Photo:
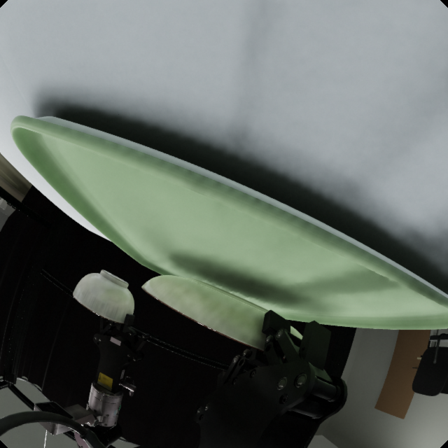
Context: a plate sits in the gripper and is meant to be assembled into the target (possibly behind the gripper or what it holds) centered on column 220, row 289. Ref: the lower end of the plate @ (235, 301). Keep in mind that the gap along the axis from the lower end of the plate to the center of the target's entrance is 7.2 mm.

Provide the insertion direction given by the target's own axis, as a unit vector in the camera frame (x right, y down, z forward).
[0.36, -0.86, 0.36]
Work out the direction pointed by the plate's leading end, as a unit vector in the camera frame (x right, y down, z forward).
[0.43, -0.82, 0.38]
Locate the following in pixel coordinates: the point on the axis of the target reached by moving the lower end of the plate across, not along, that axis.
(218, 295)
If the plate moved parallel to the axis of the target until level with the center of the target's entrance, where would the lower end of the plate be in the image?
(238, 295)
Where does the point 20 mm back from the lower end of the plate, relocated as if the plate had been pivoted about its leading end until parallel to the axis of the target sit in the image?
(228, 320)
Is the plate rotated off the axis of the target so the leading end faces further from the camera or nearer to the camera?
Further
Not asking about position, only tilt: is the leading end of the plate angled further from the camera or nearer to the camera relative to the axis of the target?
Further
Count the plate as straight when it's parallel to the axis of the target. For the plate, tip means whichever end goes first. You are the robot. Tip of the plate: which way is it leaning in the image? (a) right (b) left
a
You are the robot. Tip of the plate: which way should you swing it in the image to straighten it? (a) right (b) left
b
